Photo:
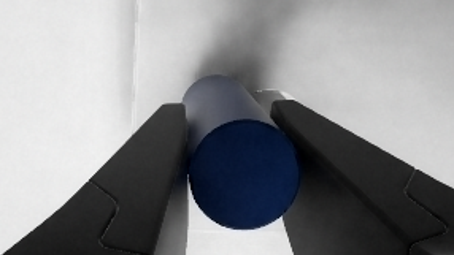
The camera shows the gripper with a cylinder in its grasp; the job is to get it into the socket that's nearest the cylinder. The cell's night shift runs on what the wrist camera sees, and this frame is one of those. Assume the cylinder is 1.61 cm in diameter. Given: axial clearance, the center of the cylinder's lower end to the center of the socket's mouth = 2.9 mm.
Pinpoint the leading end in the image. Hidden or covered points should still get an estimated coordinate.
(216, 110)
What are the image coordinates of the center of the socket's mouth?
(269, 126)
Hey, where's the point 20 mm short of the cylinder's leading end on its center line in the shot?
(225, 130)
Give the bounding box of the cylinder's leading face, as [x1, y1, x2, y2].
[180, 74, 251, 145]
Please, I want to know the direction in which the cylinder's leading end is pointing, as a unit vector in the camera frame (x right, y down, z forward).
[-0.06, -0.05, 1.00]
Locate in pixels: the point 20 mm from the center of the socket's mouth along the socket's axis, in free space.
(287, 140)
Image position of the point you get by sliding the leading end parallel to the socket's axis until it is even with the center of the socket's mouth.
(215, 108)
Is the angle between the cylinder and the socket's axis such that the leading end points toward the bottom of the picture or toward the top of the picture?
Up
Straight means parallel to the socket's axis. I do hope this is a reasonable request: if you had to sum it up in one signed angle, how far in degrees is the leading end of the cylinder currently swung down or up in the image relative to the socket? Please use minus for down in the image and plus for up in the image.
+5°
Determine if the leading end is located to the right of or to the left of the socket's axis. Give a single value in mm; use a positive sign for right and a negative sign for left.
-12.6
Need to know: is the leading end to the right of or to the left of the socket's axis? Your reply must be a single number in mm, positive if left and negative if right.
12.6
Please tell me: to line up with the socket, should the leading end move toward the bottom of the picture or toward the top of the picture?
Down
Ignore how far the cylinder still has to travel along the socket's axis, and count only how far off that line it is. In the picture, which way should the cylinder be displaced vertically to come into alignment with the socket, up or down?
Down
